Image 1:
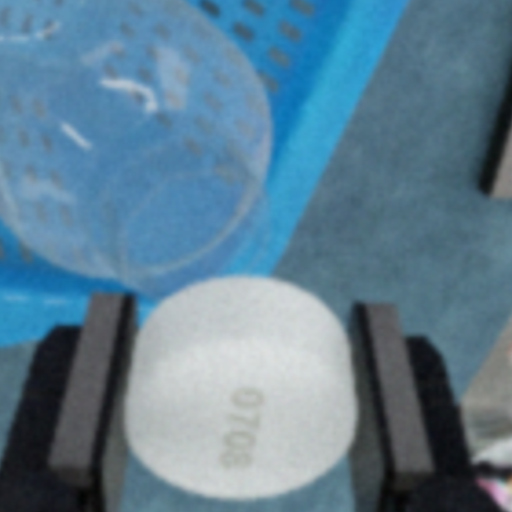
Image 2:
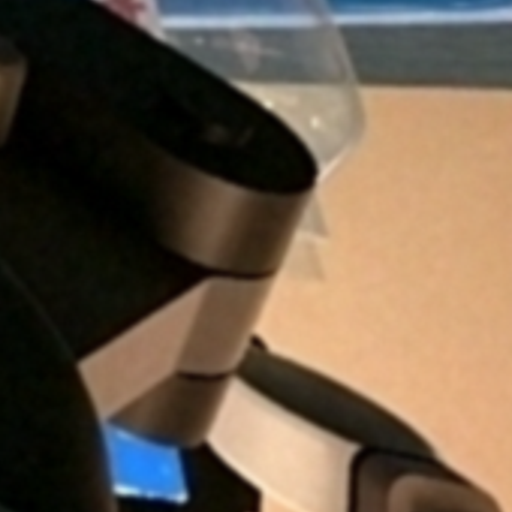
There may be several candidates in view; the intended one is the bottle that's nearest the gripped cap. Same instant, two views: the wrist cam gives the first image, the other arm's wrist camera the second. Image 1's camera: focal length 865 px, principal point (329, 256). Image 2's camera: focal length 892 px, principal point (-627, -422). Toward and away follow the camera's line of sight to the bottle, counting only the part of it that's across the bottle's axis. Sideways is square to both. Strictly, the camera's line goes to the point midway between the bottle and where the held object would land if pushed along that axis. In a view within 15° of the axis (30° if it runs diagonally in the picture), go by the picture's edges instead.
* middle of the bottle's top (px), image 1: (198, 239)
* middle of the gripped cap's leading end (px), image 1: (242, 355)
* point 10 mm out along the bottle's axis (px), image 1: (219, 270)
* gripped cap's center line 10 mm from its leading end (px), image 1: (242, 398)
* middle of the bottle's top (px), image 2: (236, 266)
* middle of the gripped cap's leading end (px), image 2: (317, 397)
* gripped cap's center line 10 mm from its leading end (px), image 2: (315, 450)
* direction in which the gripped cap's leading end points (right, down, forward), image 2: [0.20, -0.97, 0.15]
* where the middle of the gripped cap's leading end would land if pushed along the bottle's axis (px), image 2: (283, 277)
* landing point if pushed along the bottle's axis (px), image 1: (198, 287)
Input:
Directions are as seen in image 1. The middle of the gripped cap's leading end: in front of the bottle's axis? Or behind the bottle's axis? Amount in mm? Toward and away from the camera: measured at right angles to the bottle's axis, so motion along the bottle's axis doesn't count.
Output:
behind, 10 mm
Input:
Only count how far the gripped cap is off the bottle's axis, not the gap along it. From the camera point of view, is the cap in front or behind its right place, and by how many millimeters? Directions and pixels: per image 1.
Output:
Behind, 10 mm
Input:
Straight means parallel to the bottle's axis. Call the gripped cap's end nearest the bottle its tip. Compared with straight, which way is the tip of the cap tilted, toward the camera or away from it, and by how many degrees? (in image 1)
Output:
Away from the camera, 10°
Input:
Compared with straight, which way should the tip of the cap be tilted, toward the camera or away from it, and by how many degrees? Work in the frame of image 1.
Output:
Toward the camera, 10°
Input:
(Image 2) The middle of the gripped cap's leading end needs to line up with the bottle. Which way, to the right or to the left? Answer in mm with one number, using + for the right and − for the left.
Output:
-8
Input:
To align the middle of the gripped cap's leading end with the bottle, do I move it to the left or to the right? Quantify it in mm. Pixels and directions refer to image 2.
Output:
left, 8 mm
